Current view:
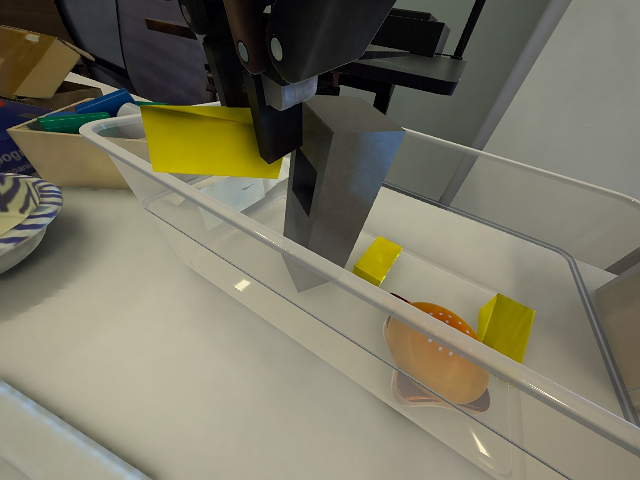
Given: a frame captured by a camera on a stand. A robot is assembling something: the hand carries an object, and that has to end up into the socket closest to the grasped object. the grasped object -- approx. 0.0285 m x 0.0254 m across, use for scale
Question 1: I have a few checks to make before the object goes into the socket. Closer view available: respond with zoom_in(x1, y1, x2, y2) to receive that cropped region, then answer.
zoom_in(110, 10, 370, 270)
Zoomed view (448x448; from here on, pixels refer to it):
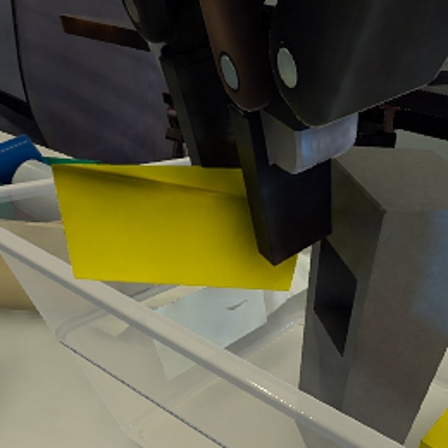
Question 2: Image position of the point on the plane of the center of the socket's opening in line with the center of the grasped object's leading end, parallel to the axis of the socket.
(327, 229)
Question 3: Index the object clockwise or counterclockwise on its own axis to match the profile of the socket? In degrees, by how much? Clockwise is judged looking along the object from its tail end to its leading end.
3 deg counterclockwise
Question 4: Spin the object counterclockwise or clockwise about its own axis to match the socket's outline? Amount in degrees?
3 deg counterclockwise
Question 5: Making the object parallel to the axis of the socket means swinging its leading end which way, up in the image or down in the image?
Up
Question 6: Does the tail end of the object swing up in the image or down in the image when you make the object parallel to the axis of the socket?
Down
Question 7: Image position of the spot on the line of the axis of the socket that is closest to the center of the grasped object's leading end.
(296, 301)
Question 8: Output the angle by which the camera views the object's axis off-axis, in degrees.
72
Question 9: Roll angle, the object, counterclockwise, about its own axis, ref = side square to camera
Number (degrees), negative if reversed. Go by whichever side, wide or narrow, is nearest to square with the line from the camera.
-28
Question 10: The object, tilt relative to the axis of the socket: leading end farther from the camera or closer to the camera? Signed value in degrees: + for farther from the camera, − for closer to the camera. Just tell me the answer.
2
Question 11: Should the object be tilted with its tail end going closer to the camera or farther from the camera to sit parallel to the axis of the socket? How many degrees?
2 deg farther
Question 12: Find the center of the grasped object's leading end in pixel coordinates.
(289, 231)
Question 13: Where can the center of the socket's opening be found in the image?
(332, 297)
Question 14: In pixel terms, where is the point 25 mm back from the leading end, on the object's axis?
(206, 220)
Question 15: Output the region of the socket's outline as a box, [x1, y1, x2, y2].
[313, 231, 357, 358]
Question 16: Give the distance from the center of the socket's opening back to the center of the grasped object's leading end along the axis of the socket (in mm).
13.3
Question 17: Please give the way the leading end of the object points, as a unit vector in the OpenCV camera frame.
[0.88, -0.07, 0.48]
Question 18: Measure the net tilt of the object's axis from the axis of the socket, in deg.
9
